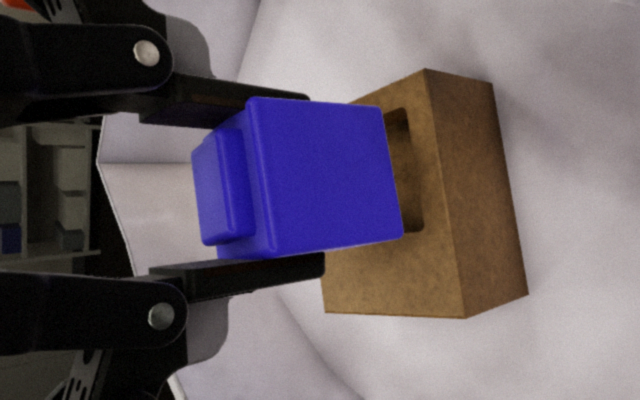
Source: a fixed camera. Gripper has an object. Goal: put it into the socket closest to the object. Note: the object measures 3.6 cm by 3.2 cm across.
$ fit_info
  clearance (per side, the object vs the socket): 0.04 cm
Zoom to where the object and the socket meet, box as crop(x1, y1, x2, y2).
crop(110, 0, 500, 390)
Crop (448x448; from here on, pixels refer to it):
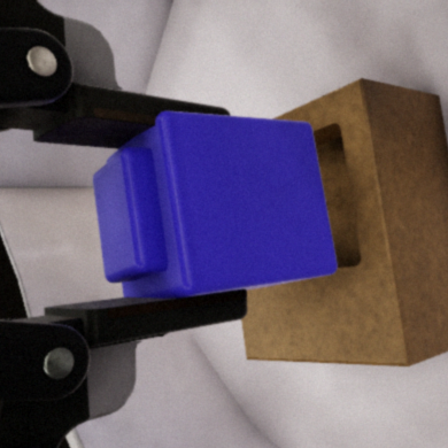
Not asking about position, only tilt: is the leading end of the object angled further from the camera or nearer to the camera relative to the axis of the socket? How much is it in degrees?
5.6° nearer
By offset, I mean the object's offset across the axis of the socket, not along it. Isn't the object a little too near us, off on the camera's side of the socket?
Yes
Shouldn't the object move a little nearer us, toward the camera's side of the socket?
No
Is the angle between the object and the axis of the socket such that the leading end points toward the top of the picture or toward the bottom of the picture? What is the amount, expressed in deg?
0.7° up
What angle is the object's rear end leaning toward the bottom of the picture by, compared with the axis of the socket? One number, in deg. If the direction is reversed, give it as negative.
0.7
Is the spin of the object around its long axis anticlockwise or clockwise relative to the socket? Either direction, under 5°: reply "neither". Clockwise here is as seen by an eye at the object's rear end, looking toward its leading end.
neither
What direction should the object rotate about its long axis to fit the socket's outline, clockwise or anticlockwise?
clockwise
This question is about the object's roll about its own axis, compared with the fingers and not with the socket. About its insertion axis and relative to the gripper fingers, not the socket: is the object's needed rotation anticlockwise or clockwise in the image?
clockwise
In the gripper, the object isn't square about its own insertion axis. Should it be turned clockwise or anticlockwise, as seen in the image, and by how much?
clockwise, 6.6°
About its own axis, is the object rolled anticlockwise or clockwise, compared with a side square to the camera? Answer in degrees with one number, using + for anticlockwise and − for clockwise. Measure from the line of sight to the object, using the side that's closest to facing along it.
11.2
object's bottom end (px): (284,210)
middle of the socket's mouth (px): (303,204)
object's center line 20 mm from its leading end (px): (217,213)
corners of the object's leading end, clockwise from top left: (238,160), (314,119), (342,272), (259,287)
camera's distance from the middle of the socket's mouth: 14.8 cm
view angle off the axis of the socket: 42.7°
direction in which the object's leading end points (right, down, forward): [0.82, -0.06, 0.57]
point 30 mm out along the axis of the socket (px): (216,206)
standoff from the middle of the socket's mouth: 11.9 mm
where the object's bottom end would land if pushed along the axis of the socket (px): (316,209)
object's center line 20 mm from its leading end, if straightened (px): (222,212)
